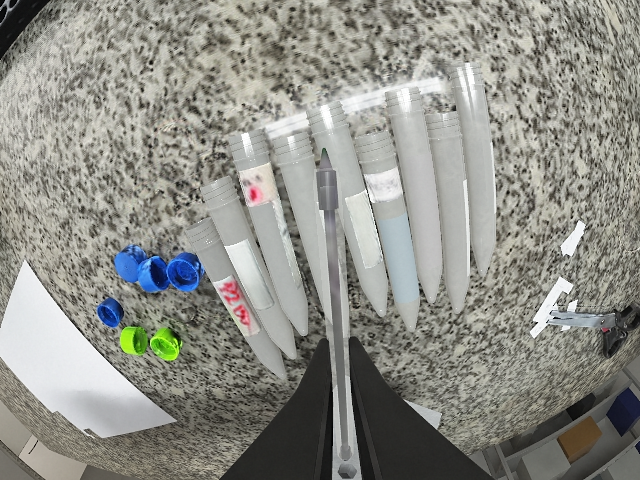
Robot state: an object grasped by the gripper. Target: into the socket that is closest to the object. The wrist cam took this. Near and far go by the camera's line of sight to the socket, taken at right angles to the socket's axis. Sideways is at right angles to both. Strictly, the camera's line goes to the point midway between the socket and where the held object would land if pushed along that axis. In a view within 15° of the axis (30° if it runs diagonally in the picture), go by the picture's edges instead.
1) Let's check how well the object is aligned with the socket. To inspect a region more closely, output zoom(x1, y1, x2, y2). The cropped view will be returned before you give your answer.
zoom(300, 380, 400, 480)
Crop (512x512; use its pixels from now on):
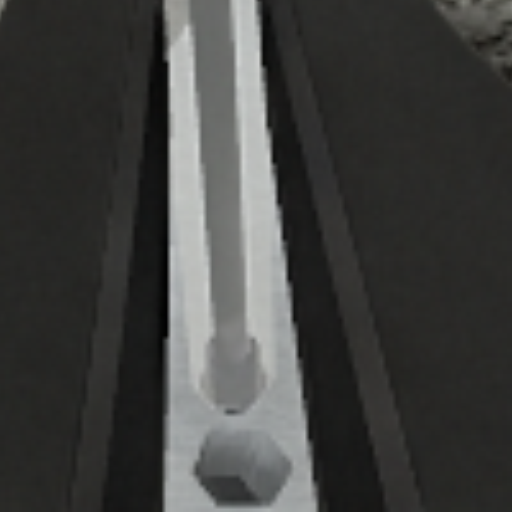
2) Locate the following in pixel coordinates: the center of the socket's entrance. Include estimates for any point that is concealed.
(240, 466)
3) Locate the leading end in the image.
(233, 390)
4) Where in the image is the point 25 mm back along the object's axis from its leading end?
(226, 254)
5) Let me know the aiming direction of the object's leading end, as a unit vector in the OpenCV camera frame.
[0.08, 0.96, 0.27]
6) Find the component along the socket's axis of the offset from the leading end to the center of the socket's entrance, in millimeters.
13.9
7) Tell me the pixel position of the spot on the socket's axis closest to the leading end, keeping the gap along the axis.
(265, 416)
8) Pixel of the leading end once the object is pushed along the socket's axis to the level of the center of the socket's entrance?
(211, 442)
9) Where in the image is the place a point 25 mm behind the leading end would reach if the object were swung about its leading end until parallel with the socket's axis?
(282, 275)
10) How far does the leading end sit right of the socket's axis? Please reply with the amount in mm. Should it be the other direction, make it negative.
-4.0
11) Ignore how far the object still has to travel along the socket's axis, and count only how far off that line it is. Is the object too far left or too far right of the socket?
left
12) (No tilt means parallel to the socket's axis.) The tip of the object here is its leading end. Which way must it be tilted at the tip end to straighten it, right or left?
left
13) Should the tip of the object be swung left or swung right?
It should be swung left.
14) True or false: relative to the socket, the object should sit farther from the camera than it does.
False
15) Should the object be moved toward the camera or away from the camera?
toward the camera
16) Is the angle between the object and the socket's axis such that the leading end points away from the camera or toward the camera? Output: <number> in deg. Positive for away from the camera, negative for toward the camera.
-1
